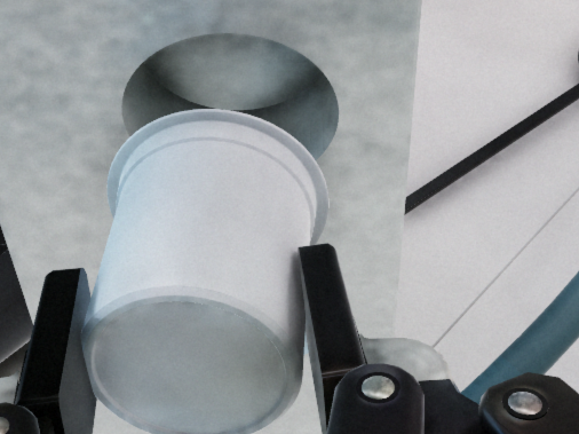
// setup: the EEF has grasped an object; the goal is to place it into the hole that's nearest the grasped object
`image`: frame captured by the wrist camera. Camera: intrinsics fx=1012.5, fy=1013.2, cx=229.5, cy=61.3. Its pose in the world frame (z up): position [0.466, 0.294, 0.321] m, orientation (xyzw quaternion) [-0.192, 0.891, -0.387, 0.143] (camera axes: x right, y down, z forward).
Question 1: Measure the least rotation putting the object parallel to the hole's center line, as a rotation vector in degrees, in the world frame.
[-9, -4, 2]

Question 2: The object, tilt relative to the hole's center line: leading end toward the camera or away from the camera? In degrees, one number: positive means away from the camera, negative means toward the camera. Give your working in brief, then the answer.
Leading end at (217, 196)
30 mm back along its center line: (200, 303)
If it were straight, that would be at (210, 321)
The difference has a component of 15.4 px toward the camera
At about 3.17 px/mm, that's 15.4 / 3.17 = 4.9 mm
Its tail end leans asin(4.9 / 30) = 9° that way, so its leading end points away from the camera
Final answer: 9

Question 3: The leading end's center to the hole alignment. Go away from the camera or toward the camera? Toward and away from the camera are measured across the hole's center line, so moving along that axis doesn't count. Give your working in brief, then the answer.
Leading end at (217, 196), hole at (229, 116)
Gap along the axis ≈ 17.2 mm
Pushed straight in, it lands at (221, 136)
Its miss has a component of 20.9 px away from the camera
Scale that way ≈ 3.24 px/mm
Offset = 20.9 / 3.24 = 6.5 mm
Final answer: toward

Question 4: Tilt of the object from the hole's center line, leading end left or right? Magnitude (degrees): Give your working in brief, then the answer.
Leading end at (217, 196)
30 mm back along its center line: (200, 303)
If it were straight, that would be at (210, 321)
The difference has a component of 10.9 px left
At about 5.48 px/mm, that's 10.9 / 5.48 = 2.0 mm
Its tail end leans asin(2.0 / 30) = 4° that way, so its leading end points right
Final answer: right, 4 deg

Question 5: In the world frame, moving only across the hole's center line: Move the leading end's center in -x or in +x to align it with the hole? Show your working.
Move right ≈ 1.6 mm, along [-0.90, -0.41, -0.15]
Move away from the camera ≈ -6.5 mm, along [0.14, 0.06, -0.99]
x: 1.6 × -0.9 + -6.5 × 0.14 = -2.4 mm
Final answer: -x

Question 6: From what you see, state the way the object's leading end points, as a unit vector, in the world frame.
[0.38, -0.91, -0.17]

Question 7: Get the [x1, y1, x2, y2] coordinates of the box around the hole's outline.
[122, 33, 338, 187]

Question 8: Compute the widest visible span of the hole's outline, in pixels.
217 px

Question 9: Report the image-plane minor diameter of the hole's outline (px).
153 px

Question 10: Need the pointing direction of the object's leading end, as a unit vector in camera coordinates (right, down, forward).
[0.10, -0.53, 0.84]

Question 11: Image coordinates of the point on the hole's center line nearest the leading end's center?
(226, 176)
